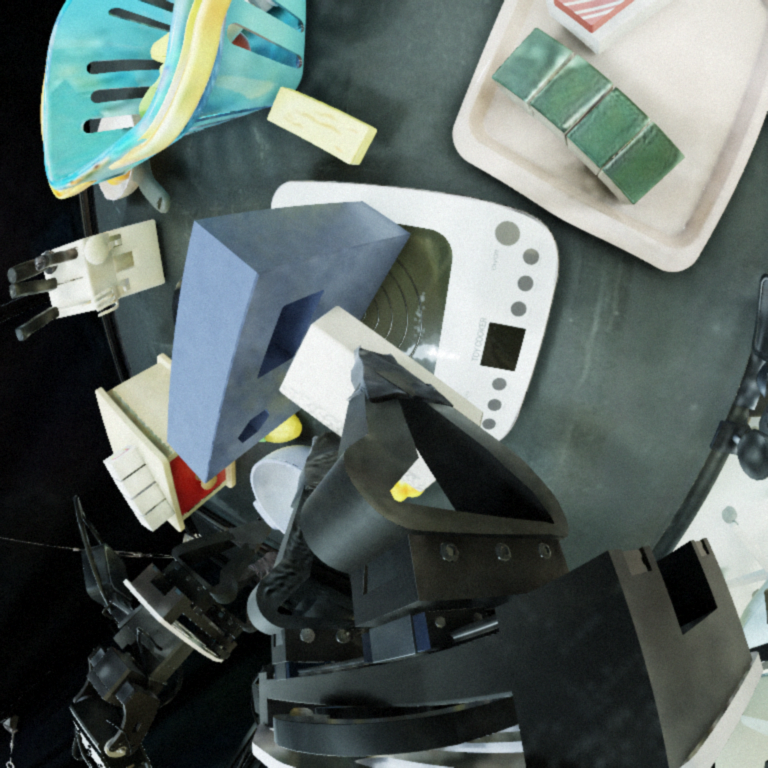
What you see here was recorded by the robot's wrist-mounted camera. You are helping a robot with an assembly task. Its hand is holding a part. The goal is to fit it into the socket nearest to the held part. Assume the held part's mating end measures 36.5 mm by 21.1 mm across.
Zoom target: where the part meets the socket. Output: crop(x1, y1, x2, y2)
crop(210, 240, 410, 440)
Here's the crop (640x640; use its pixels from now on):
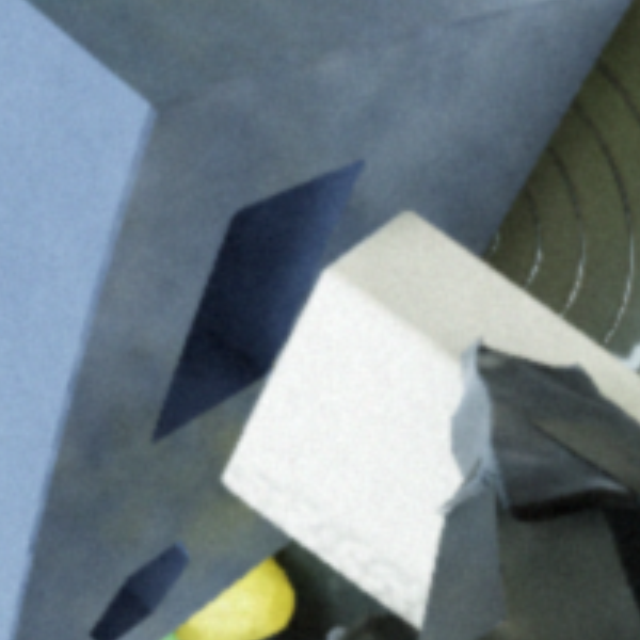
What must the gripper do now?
Tilt the part's tail end 4.4° toward the bottom of the picture and 6.9° toward the viewer, pivoting on its leading end. Roll it 2.2° anticlockwise, as seen from its tail end. Shift the part 10.2 mm away from the viewer. Then slide it straight in.
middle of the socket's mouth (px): (253, 304)
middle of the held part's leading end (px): (309, 346)
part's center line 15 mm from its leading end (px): (407, 418)
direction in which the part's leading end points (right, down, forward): [-0.81, -0.59, -0.02]
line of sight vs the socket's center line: 68.3°
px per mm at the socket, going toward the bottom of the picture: 7.5
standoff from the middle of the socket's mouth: 13.3 mm
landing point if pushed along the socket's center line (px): (233, 280)
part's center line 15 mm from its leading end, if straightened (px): (399, 424)
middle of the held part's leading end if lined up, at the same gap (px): (324, 366)
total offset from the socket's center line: 10.2 mm
